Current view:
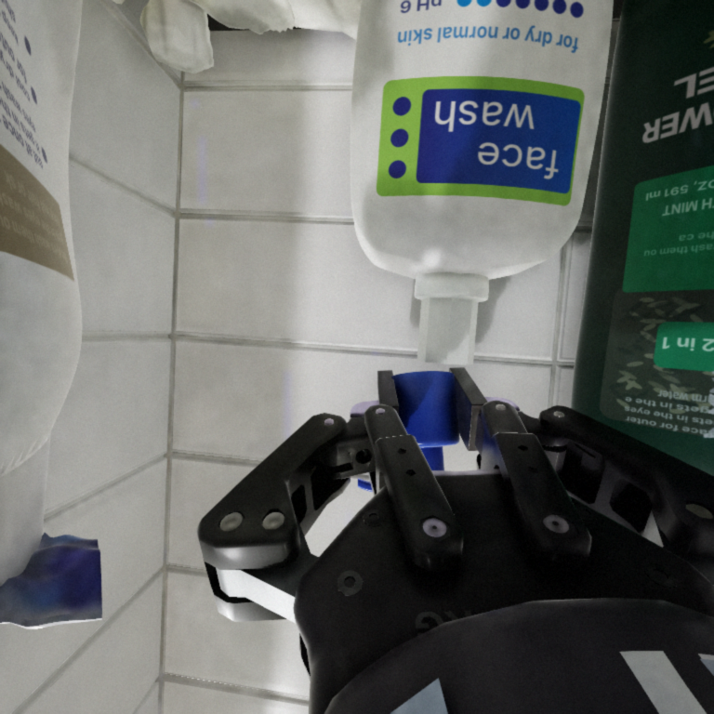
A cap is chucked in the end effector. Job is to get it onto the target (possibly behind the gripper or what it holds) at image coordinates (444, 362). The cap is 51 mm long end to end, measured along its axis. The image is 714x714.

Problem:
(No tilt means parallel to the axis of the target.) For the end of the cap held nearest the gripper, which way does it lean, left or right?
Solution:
right
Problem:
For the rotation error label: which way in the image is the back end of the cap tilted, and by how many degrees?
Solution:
Right, 9°
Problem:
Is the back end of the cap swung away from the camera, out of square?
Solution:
No
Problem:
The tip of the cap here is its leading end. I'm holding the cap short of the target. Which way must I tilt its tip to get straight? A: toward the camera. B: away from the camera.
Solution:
A
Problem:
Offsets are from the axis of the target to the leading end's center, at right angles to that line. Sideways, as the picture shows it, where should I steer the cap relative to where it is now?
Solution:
Further right
